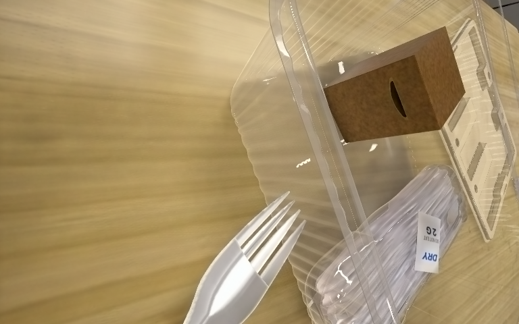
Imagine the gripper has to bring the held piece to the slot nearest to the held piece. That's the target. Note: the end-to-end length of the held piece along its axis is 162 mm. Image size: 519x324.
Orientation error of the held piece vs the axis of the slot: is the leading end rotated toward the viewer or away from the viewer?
Away
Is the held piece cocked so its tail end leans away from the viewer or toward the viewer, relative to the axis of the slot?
Toward
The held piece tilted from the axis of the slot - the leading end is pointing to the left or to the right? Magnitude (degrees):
3° left
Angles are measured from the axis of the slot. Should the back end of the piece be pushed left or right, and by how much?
Left, 3°
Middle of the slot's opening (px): (396, 100)
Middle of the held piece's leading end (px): (297, 205)
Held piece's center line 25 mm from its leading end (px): (266, 243)
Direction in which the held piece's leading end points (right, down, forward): [0.59, -0.53, 0.61]
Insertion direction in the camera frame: [0.67, -0.55, 0.50]
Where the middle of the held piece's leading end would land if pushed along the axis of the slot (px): (397, 99)
